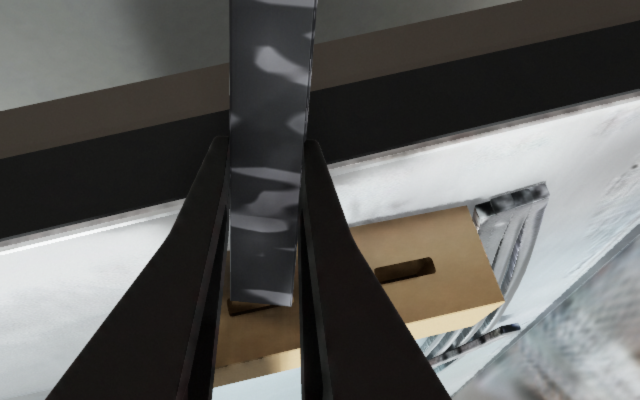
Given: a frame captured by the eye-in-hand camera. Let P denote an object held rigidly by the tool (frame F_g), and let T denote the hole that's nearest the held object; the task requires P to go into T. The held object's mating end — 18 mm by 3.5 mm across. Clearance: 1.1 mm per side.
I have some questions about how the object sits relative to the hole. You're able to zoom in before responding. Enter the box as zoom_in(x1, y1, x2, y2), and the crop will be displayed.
zoom_in(120, 60, 420, 360)
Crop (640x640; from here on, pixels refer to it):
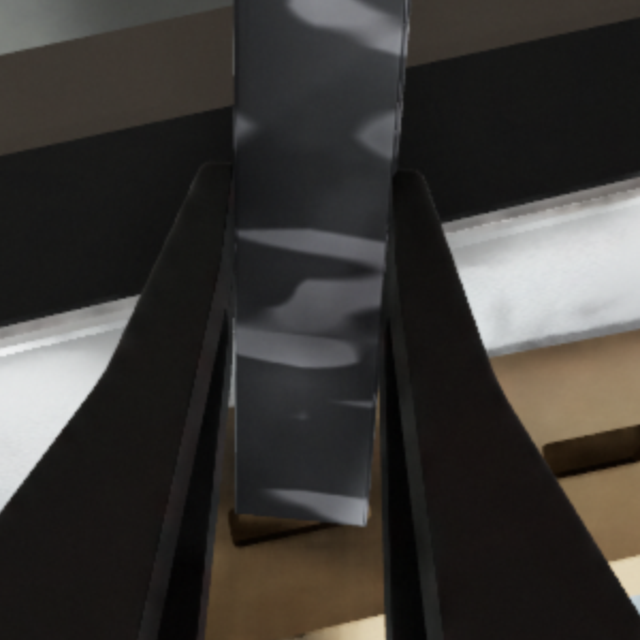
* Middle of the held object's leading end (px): (301, 512)
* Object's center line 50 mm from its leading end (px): (313, 216)
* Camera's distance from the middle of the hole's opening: 18.1 cm
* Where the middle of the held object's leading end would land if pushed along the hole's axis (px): (300, 531)
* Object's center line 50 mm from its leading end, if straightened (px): (312, 366)

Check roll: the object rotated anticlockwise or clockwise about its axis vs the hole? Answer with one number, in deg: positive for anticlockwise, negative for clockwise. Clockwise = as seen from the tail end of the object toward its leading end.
-19.8

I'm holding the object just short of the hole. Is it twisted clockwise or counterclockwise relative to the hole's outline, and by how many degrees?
Clockwise, 19.8 degrees.

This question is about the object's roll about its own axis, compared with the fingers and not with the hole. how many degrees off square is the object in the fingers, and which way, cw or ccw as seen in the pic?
5.8° cw

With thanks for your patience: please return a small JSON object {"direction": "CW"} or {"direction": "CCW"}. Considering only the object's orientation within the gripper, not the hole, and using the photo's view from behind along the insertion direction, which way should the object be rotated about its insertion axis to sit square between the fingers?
{"direction": "CCW"}

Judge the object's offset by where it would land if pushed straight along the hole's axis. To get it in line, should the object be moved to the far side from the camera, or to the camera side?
To the far side from the camera, 3 mm.

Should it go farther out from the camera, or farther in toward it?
Farther out from the camera, 3 mm.

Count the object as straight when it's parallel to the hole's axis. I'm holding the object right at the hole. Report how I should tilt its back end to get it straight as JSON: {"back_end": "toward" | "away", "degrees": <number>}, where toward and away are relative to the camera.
{"back_end": "toward", "degrees": 23.5}

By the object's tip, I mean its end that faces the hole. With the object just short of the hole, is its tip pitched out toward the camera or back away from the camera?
Out toward the camera
